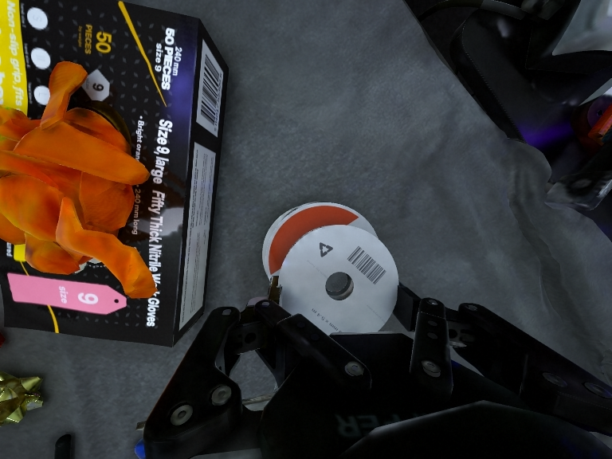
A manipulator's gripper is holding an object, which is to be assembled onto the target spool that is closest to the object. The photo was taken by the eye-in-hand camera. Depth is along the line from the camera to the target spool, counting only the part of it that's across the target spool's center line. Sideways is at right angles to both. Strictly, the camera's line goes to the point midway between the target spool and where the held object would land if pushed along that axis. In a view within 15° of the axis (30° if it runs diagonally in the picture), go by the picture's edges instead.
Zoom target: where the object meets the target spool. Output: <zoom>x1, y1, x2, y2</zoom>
<zoom>170, 130, 430, 390</zoom>
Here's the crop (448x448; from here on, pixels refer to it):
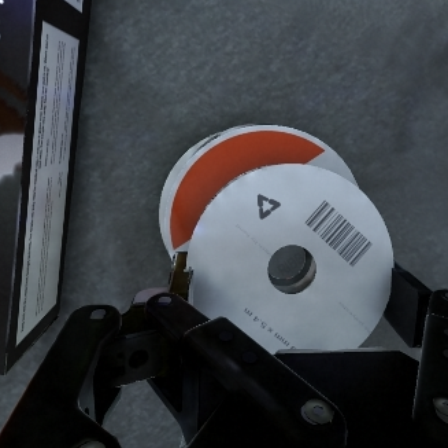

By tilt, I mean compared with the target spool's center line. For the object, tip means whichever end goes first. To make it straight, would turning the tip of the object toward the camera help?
Yes

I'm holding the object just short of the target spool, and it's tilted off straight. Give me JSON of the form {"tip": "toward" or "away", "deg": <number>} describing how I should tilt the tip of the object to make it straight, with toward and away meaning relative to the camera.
{"tip": "toward", "deg": 7}

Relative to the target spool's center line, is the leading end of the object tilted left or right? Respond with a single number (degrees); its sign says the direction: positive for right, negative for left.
-5

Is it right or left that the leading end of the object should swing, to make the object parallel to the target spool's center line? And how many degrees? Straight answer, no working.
5° right

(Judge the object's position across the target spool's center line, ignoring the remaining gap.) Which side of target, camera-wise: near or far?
Far.

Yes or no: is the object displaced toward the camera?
No

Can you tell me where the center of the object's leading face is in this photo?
(283, 256)

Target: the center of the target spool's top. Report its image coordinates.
(265, 226)

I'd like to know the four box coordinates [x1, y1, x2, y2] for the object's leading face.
[191, 164, 372, 348]

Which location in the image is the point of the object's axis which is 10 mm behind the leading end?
(288, 262)

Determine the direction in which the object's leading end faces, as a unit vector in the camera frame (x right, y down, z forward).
[-0.07, -0.01, 1.00]

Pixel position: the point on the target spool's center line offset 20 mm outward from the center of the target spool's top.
(271, 240)

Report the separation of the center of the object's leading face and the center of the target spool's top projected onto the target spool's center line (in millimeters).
18

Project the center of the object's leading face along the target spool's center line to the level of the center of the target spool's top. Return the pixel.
(277, 243)
